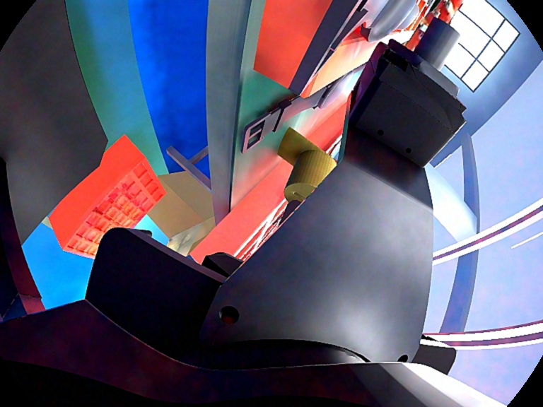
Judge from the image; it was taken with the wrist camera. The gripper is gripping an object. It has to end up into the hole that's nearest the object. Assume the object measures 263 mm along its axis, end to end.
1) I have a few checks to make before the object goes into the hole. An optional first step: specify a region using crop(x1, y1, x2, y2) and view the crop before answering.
crop(250, 150, 350, 250)
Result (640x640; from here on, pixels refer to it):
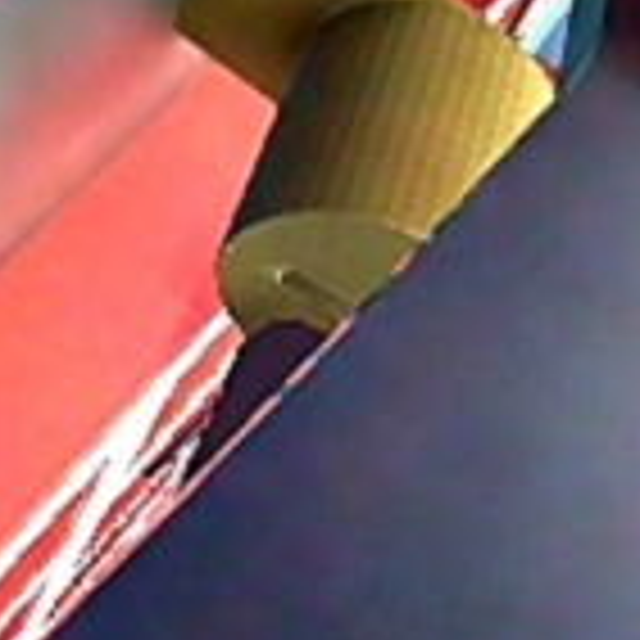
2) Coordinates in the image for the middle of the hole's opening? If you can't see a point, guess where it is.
(358, 314)
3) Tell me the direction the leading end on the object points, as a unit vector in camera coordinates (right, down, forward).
[0.33, -0.79, 0.52]
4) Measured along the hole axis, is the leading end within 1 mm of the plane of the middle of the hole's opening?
no
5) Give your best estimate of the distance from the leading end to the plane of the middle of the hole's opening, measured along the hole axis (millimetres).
3.2
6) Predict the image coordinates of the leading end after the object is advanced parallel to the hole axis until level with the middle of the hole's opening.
(336, 319)
